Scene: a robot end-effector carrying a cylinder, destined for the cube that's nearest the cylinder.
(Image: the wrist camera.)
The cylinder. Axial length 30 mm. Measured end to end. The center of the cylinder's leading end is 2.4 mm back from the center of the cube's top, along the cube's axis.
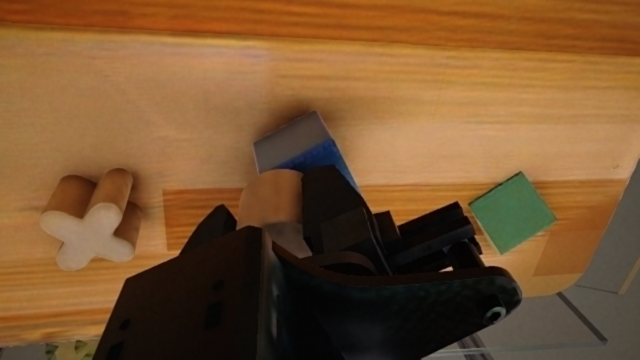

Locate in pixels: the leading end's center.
(282, 204)

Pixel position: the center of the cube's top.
(314, 192)

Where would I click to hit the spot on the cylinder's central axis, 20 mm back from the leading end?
(283, 240)

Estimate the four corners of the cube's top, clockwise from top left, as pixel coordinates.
(257, 180), (333, 139), (367, 204), (297, 240)

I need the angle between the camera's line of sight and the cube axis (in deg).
34°

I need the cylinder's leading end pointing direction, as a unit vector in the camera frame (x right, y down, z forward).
[-0.08, -0.50, 0.86]

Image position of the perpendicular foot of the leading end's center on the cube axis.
(316, 196)

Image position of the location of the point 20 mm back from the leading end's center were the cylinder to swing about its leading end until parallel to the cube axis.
(290, 240)

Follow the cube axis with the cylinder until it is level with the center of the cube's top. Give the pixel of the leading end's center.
(281, 201)

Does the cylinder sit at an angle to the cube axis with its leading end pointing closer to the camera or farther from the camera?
Farther
